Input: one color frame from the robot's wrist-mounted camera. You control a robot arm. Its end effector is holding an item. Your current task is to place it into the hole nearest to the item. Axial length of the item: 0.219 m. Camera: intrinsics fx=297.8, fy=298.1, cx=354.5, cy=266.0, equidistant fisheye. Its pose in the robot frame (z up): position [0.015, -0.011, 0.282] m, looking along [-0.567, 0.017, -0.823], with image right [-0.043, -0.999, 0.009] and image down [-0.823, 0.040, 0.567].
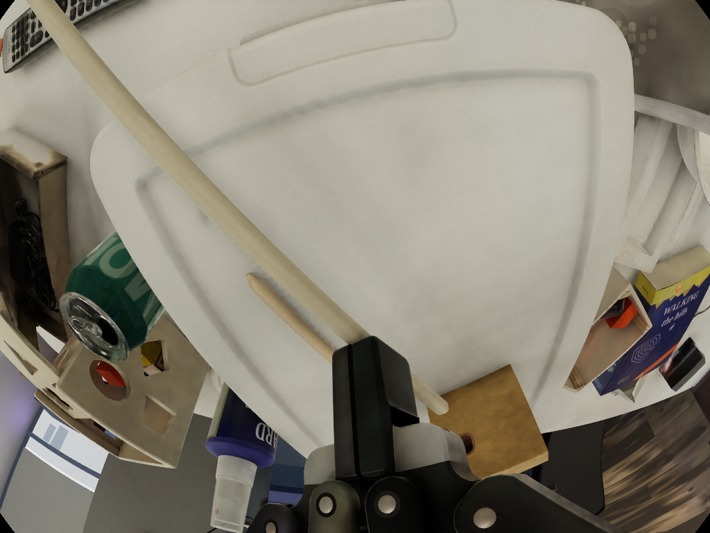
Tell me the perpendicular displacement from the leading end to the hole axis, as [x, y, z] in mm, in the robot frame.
[-0.3, 0.5, 10.4]

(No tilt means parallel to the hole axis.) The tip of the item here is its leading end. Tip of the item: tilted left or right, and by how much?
Right by 4°

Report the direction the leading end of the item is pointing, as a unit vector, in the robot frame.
[-0.84, -0.54, -0.04]

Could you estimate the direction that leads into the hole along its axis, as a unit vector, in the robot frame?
[-0.87, -0.49, 0.00]

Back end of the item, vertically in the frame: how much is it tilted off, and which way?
3°, down

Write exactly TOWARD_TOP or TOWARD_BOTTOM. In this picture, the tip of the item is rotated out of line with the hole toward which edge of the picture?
TOWARD_TOP

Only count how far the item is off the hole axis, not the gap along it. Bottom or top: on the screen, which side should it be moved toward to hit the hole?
bottom

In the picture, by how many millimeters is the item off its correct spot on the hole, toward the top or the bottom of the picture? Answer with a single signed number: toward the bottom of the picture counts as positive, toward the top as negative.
-10 mm

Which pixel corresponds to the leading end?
(442, 408)

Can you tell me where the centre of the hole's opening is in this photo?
(462, 445)

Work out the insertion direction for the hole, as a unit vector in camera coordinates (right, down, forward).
[0.53, 0.70, 0.49]

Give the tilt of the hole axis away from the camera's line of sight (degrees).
21

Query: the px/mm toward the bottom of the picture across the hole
1.8

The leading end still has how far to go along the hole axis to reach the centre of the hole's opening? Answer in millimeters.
29 mm

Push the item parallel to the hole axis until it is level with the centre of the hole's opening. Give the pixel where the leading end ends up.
(459, 427)
